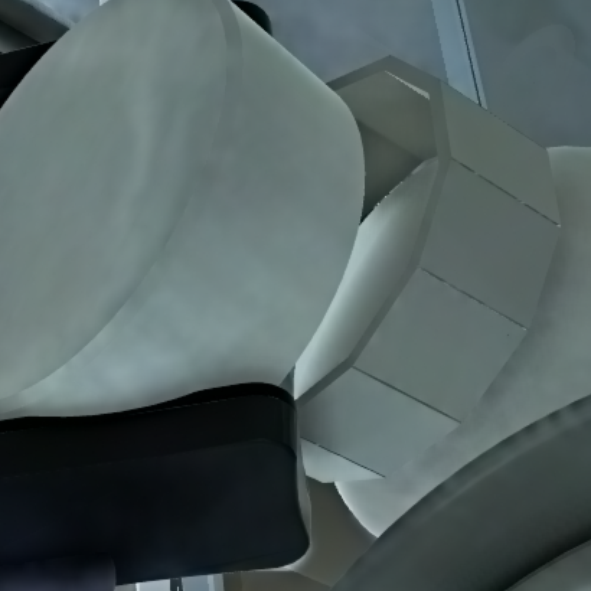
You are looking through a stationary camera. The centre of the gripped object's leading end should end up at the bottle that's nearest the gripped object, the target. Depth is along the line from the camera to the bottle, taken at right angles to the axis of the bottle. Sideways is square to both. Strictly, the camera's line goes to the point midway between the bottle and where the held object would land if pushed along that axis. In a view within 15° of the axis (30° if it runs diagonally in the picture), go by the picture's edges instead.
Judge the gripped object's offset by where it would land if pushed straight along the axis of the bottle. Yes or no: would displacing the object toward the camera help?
Yes
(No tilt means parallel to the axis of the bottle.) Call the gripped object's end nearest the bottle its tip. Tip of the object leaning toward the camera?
No
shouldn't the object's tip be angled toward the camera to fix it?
yes
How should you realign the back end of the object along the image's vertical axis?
Tilt it down
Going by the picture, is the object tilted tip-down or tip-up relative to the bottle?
tip-down
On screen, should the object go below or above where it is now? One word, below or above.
above
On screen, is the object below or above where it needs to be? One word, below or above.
below
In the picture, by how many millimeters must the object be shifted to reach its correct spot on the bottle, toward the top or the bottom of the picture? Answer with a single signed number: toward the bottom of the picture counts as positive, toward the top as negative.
-8.1 mm
